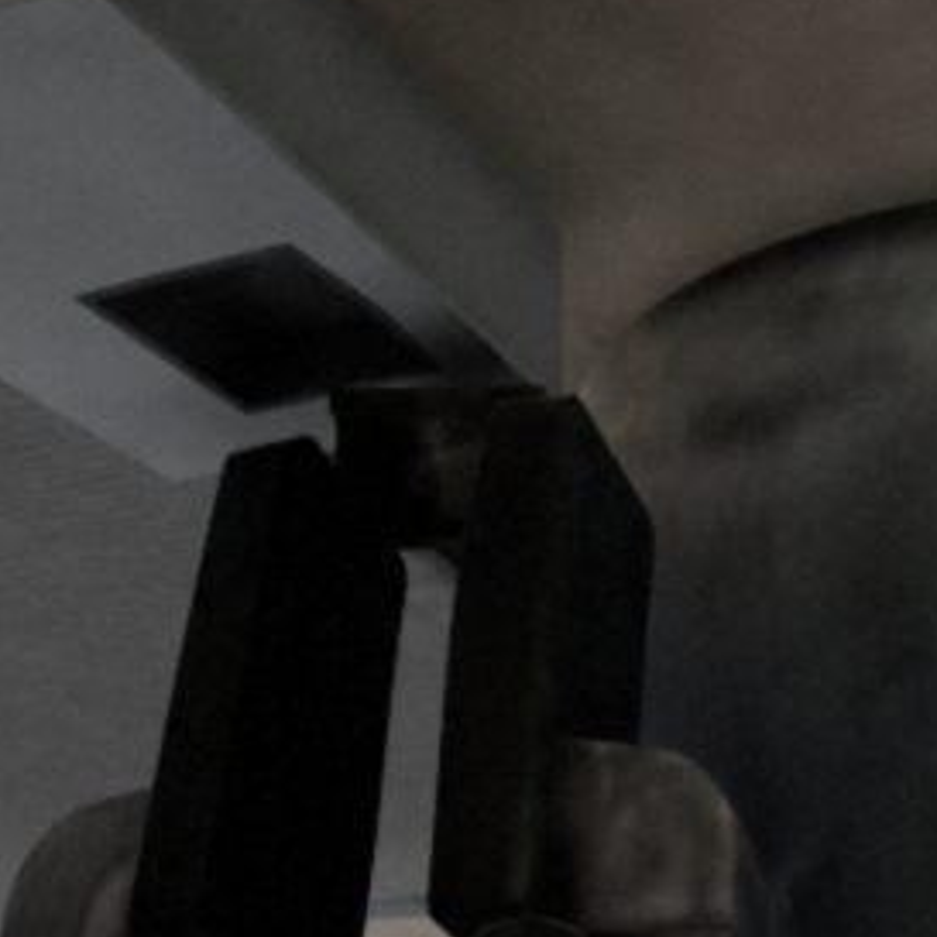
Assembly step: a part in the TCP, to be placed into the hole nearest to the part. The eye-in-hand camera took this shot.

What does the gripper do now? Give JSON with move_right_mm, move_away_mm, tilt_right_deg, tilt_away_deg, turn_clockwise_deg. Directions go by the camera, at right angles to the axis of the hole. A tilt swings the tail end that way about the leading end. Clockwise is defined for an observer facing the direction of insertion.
{"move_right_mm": -16.0, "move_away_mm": -1.9, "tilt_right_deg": 0, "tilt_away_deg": -9, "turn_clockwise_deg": -19}
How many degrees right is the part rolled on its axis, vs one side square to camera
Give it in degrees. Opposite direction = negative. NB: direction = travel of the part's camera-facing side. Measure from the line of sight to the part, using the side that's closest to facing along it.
-9
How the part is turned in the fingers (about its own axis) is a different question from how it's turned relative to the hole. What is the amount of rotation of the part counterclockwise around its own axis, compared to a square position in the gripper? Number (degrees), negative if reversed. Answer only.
-15
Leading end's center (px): (461, 420)
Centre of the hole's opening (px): (270, 335)
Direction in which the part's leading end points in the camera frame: [0.01, -0.89, 0.45]
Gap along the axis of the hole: 5.9 mm
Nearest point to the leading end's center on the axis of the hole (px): (263, 401)
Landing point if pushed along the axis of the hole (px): (463, 355)
